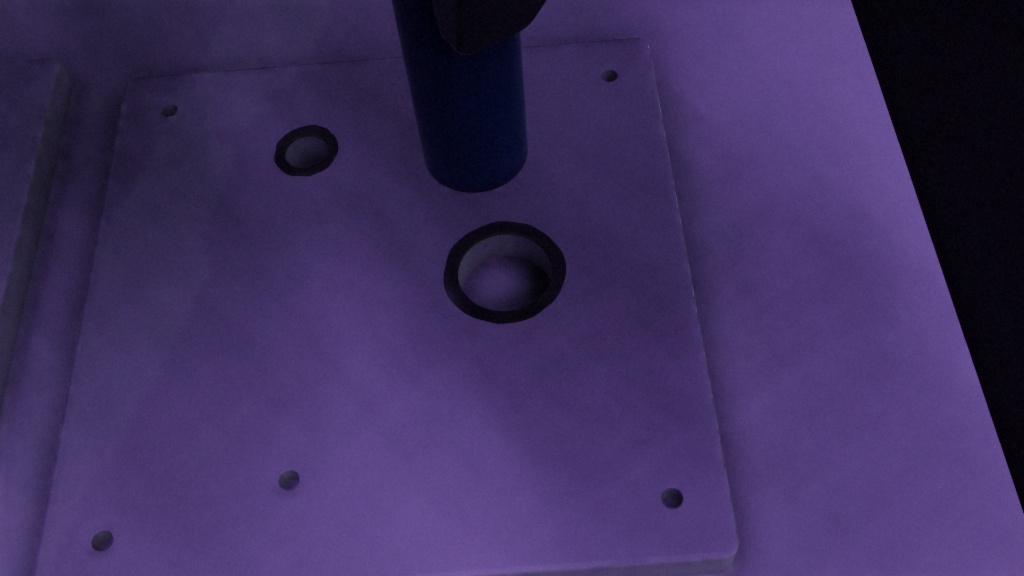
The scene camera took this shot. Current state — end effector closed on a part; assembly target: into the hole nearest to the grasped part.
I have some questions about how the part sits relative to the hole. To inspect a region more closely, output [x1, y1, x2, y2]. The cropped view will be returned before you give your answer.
[260, 40, 610, 390]
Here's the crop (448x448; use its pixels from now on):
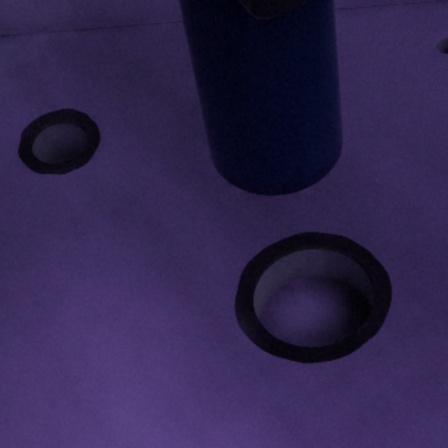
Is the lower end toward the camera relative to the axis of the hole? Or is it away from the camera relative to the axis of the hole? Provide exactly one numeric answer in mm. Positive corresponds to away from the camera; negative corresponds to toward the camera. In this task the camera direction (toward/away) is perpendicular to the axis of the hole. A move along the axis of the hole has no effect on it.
0.4
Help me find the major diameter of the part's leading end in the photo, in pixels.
133
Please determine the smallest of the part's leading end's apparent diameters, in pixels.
104
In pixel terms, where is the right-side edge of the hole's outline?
(374, 288)
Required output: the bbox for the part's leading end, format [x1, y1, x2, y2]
[210, 92, 343, 198]
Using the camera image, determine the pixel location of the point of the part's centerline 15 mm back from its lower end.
(264, 58)
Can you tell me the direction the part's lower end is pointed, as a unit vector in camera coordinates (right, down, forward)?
[0.06, 0.52, 0.85]
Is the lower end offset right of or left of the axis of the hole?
left
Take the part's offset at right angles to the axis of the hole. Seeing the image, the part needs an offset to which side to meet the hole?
The right
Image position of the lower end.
(276, 144)
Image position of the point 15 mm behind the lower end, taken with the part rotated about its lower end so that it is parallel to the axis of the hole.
(265, 56)
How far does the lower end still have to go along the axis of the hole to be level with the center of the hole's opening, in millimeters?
33.1 mm
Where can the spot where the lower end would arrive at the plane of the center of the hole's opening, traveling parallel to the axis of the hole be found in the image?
(295, 294)
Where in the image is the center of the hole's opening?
(313, 295)
